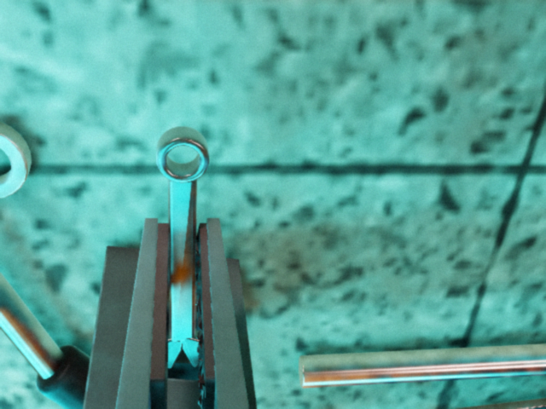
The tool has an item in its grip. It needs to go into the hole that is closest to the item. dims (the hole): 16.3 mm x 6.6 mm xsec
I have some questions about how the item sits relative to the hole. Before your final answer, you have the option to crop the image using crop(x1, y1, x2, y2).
crop(80, 219, 270, 409)
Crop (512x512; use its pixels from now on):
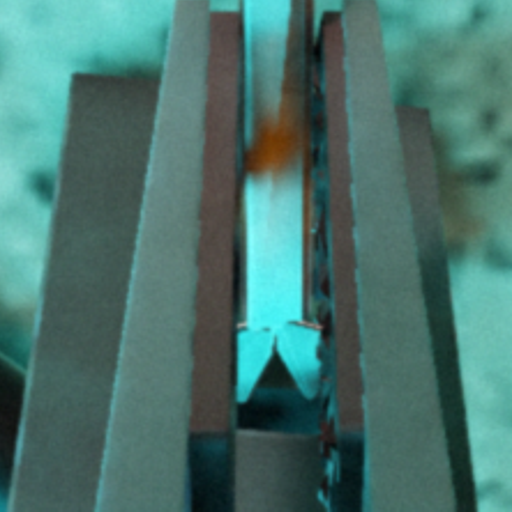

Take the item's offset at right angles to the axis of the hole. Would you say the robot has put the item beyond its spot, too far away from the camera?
Yes

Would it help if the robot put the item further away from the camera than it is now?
No

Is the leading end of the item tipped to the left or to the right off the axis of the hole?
Right

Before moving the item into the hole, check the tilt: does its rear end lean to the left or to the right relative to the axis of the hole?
Left

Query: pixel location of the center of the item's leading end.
[275, 388]

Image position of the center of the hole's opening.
[300, 411]

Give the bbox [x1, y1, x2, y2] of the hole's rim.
[229, 388, 370, 435]

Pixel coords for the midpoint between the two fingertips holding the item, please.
[276, 81]

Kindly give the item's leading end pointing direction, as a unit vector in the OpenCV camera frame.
[-0.08, 0.84, 0.54]

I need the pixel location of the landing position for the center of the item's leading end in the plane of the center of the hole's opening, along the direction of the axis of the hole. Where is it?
[273, 398]

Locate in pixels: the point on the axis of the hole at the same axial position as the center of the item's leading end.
[302, 401]
